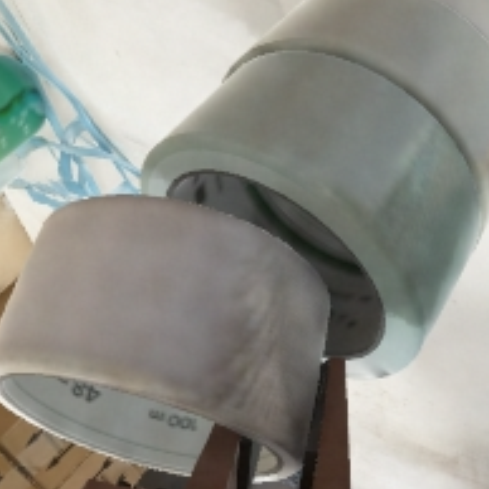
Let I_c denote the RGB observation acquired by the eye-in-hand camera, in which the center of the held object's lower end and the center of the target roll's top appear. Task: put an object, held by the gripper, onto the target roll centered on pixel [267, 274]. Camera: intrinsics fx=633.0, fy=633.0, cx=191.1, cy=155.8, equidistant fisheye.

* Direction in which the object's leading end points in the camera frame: [0.24, -0.75, 0.62]
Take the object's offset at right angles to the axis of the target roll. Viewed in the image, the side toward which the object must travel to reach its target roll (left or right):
Right
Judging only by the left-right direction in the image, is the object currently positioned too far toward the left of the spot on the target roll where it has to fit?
Yes
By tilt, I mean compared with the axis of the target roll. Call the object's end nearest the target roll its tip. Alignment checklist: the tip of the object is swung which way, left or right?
left
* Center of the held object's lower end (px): (181, 284)
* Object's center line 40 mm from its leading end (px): (144, 407)
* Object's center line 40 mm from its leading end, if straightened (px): (92, 381)
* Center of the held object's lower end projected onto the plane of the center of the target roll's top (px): (219, 240)
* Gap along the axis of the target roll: 20 mm
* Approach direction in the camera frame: [0.61, -0.60, 0.52]
